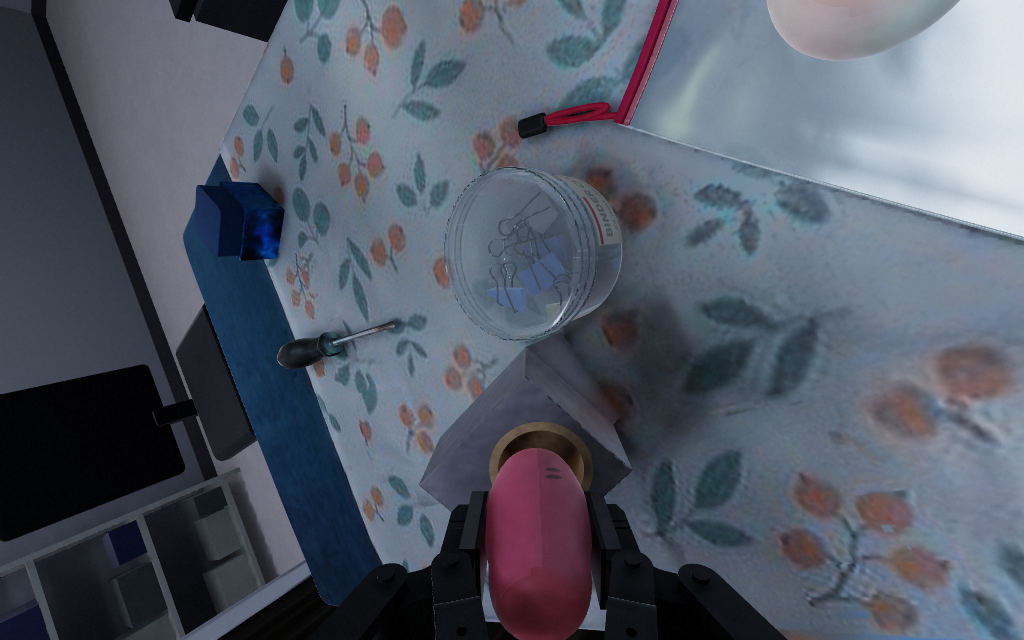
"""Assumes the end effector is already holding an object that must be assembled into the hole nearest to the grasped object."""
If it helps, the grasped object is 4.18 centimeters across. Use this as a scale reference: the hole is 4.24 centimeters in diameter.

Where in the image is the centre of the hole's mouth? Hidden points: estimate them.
[540, 470]

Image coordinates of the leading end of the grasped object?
[535, 481]

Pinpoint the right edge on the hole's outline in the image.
[584, 469]

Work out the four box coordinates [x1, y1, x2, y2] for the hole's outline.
[498, 430, 583, 508]

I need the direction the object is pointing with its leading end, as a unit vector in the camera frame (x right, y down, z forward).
[0.03, -0.20, 0.98]

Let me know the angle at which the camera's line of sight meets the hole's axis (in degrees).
30

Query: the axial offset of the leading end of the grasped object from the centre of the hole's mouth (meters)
0.0163

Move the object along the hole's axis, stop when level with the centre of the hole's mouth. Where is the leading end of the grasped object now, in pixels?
[535, 462]

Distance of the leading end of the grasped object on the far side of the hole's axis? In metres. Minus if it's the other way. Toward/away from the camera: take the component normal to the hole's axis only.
-0.0042

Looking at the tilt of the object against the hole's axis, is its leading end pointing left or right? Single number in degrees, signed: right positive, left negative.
-1
